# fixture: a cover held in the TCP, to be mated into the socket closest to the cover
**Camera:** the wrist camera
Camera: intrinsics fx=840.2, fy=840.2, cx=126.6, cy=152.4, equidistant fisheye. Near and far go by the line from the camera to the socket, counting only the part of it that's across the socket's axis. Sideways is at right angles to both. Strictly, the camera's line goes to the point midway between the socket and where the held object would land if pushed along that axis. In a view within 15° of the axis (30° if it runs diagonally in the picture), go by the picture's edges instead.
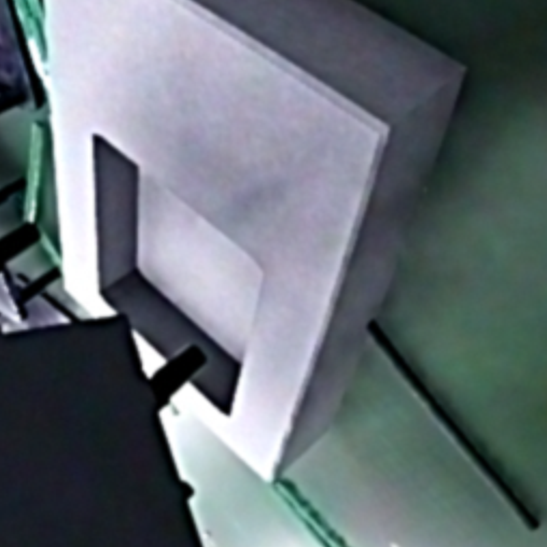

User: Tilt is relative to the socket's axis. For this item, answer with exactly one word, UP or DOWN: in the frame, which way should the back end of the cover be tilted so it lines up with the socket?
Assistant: UP
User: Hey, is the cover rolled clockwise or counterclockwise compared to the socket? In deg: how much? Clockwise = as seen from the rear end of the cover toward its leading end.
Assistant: Counterclockwise, 3.0°
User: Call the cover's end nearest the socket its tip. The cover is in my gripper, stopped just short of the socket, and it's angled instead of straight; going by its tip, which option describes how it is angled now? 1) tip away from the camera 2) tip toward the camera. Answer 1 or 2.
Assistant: 1
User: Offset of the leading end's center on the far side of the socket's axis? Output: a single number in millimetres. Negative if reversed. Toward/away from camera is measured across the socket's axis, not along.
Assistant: -19.2
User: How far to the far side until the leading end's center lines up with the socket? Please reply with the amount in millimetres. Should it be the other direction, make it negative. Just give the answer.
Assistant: 19.2
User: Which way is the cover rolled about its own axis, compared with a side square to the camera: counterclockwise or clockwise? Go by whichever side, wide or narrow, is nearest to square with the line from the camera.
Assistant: Counterclockwise
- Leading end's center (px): (116, 368)
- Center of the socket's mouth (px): (165, 285)
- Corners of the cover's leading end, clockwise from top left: (25, 215), (207, 352), (195, 497), (54, 378)
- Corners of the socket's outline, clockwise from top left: (91, 127), (264, 268), (230, 422), (97, 296)
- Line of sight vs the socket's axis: 64.5°
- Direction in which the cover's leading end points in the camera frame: [0.70, -0.49, 0.51]
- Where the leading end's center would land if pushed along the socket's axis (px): (232, 283)
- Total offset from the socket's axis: 20.2 mm
